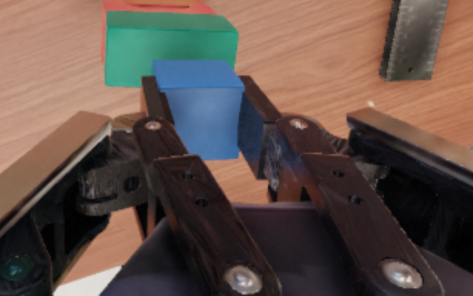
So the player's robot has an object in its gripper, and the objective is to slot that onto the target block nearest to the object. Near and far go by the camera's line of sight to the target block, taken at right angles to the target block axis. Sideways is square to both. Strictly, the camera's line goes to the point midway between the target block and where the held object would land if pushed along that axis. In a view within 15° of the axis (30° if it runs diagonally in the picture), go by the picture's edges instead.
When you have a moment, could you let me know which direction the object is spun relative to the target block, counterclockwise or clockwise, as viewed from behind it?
Counterclockwise
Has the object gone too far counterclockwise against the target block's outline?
Yes
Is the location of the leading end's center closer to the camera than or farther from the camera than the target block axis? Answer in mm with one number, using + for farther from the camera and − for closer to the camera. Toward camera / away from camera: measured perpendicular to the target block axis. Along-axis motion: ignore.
8.0
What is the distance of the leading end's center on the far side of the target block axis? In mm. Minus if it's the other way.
8.0
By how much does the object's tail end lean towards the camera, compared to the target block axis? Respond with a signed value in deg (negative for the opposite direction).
2
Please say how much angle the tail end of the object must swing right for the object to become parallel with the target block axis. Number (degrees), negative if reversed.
1
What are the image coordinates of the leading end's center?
(186, 92)
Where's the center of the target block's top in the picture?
(171, 59)
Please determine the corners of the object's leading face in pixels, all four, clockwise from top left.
(151, 59), (225, 59), (220, 122), (149, 123)
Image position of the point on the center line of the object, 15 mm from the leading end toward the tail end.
(193, 108)
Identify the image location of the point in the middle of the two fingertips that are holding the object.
(192, 98)
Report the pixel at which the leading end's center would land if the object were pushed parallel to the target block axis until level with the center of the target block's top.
(178, 74)
